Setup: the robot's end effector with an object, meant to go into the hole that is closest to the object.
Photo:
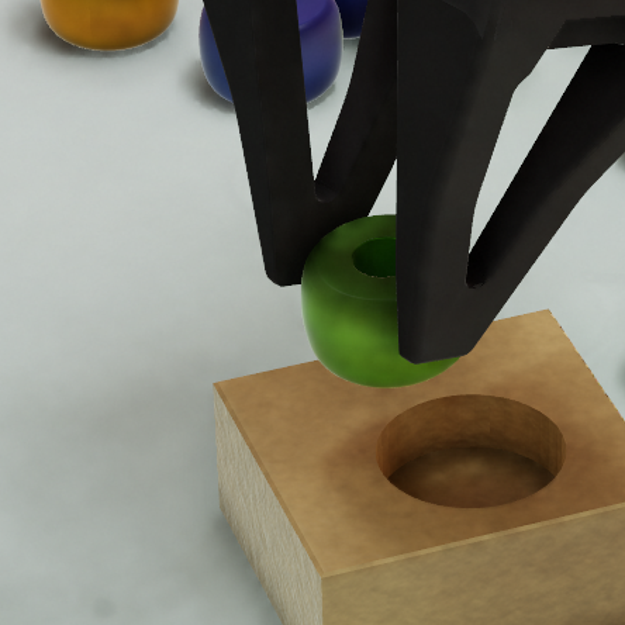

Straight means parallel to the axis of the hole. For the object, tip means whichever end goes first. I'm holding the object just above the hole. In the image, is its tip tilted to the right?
Yes
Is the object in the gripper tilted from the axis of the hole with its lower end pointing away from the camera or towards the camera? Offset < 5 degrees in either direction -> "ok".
ok
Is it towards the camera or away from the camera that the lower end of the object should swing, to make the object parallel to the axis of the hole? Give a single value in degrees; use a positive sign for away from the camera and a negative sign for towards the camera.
-4
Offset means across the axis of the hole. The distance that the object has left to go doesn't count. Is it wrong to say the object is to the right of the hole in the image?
Yes
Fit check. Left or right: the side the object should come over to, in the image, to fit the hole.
Right
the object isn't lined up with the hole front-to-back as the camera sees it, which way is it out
back, away from the camera
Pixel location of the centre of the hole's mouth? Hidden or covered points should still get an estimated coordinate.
[470, 450]
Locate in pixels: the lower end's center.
[391, 344]
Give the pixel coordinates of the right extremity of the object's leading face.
[469, 340]
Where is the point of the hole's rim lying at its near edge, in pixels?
[472, 508]
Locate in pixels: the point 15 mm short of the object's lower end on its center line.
[385, 273]
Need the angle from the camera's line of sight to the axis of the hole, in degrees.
53 degrees
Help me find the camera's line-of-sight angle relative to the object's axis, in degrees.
51 degrees
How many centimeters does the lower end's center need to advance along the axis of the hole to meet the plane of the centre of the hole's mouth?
1.70 cm
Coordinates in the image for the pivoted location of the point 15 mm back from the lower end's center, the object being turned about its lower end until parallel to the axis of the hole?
[389, 269]
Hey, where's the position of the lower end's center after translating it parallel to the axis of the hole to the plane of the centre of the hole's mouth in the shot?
[393, 426]
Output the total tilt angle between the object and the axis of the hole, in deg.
4 degrees
